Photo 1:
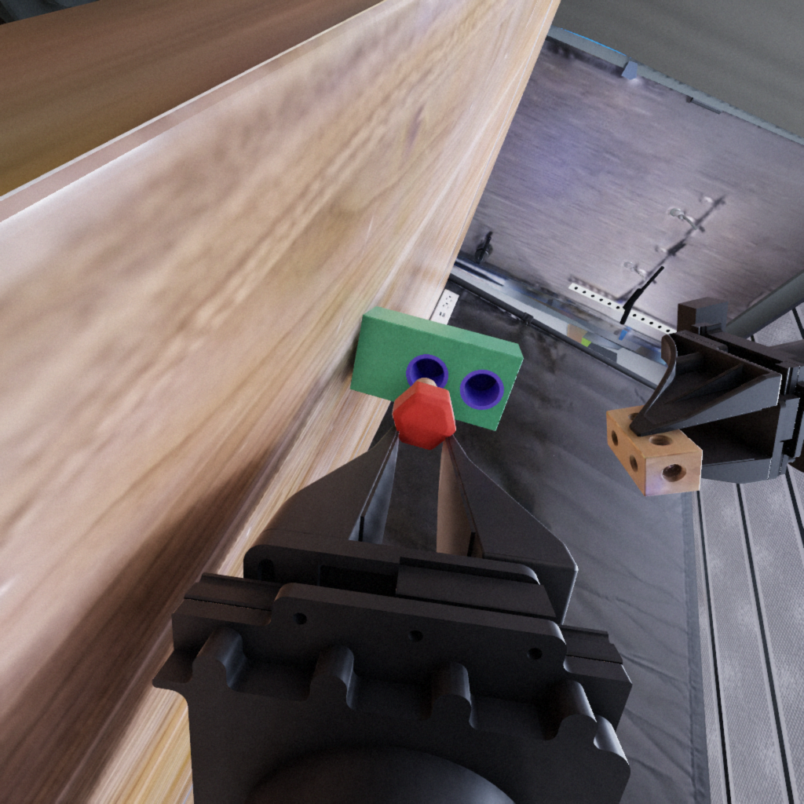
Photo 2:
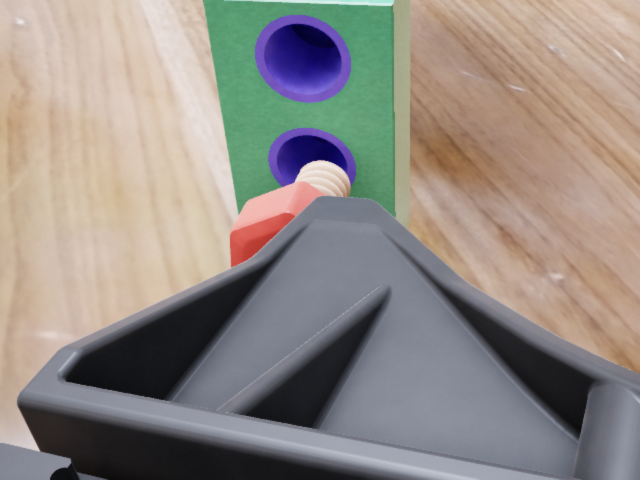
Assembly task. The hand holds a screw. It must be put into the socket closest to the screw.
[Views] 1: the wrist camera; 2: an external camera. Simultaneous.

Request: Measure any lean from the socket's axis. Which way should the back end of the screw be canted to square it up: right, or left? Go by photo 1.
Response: It should be canted left.

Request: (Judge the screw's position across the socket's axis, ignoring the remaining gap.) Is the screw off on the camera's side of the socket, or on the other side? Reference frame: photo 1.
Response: the other side
